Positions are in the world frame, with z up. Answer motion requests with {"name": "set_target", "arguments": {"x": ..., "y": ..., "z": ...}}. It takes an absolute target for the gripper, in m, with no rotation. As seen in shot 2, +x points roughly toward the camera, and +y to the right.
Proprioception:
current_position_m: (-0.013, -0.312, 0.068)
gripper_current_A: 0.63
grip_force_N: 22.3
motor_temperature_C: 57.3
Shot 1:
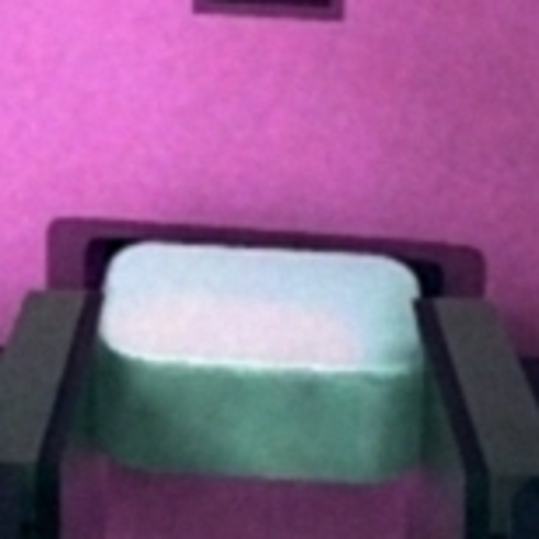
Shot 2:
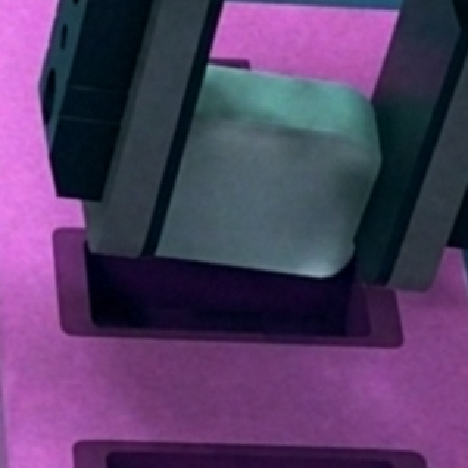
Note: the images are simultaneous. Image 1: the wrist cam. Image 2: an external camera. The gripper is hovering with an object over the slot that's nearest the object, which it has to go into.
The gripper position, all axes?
(-0.013, -0.312, 0.068)

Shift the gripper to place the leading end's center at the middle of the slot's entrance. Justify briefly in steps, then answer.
Now at (-0.013, -0.312, 0.068)
Move by (0.004, 0.001, -0.004)
x: -0.013 + 0.004 = -0.009
y: -0.312 + 0.001 = -0.311
z: 0.068 - 0.004 = 0.064
So: {"name": "set_target", "arguments": {"x": -0.009, "y": -0.311, "z": 0.064}}

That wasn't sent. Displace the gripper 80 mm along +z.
{"name": "set_target", "arguments": {"x": -0.013, "y": -0.312, "z": 0.148}}
